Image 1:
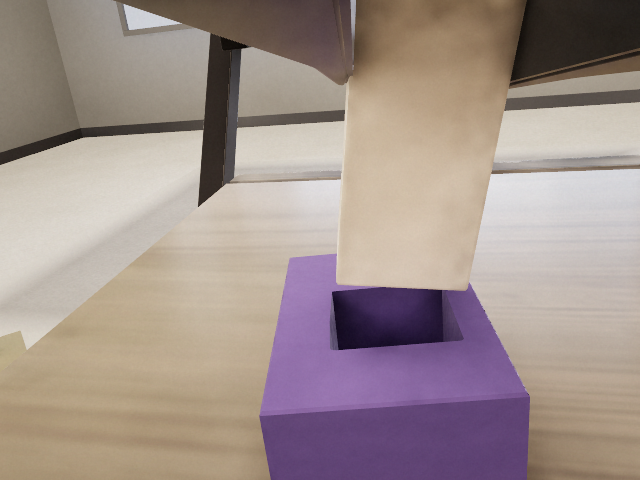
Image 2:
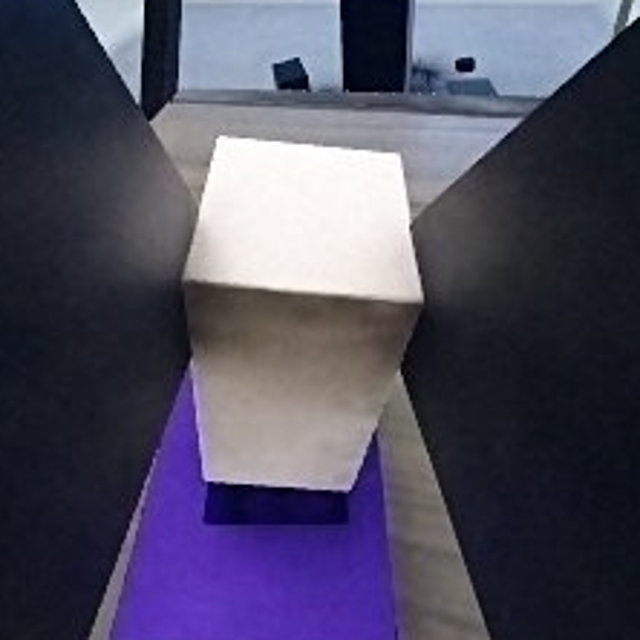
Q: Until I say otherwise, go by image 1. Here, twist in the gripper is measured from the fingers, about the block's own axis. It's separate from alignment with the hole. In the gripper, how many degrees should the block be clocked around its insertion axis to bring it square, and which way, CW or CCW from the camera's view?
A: 1.6° CCW
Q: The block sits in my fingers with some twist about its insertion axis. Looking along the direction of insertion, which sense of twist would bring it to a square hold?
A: Counterclockwise
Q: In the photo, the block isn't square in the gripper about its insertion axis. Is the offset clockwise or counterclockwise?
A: Clockwise
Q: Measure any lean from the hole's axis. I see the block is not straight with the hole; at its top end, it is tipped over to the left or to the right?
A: It is tipped to the right.
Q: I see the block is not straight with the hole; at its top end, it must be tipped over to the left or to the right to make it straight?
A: It must be tipped to the left.
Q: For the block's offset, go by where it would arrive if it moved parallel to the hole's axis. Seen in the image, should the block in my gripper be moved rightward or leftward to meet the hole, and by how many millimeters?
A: Leftward, 2 mm
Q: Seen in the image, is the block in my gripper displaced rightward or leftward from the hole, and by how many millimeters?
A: Rightward, 2 mm
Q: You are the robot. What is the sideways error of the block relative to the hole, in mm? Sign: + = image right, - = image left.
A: +2 mm
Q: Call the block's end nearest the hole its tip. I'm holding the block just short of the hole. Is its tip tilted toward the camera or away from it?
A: Away from the camera.
